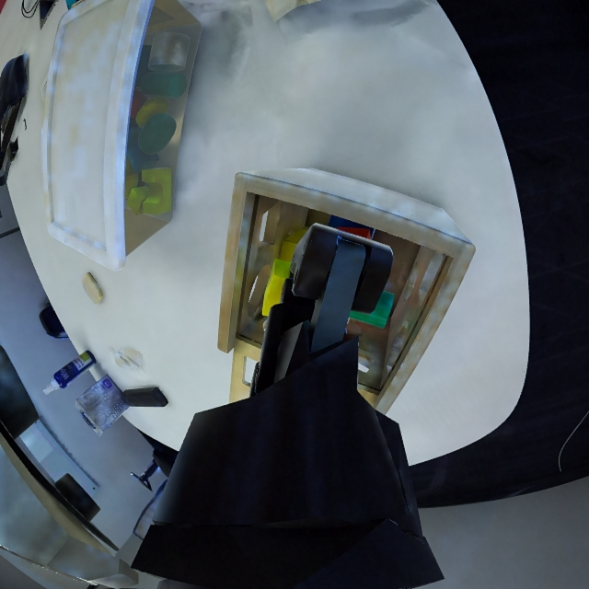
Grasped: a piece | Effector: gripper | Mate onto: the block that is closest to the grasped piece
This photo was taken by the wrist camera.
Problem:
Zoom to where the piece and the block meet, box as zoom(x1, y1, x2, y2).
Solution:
zoom(230, 200, 360, 330)
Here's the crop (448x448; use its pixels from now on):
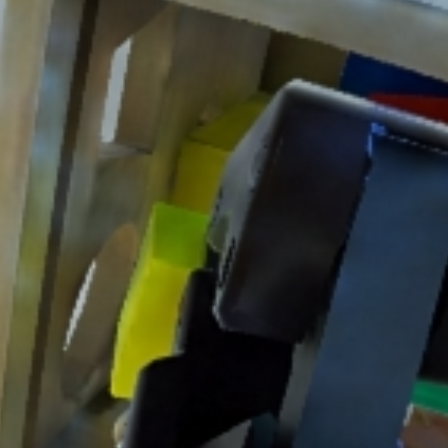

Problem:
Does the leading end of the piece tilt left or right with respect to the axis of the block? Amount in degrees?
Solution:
left, 23°

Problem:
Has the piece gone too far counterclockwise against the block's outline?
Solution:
No

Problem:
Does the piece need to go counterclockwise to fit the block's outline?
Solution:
Yes

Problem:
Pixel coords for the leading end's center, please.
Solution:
(204, 282)

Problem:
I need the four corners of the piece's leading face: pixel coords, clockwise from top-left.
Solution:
(155, 199), (294, 238), (249, 358), (117, 324)

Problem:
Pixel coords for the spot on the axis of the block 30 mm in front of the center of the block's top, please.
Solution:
(177, 244)

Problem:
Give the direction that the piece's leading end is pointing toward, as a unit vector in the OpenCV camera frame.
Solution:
[-0.04, -0.46, 0.89]

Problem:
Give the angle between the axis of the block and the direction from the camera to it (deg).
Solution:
28°

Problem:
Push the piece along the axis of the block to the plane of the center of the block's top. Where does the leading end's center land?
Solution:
(274, 213)
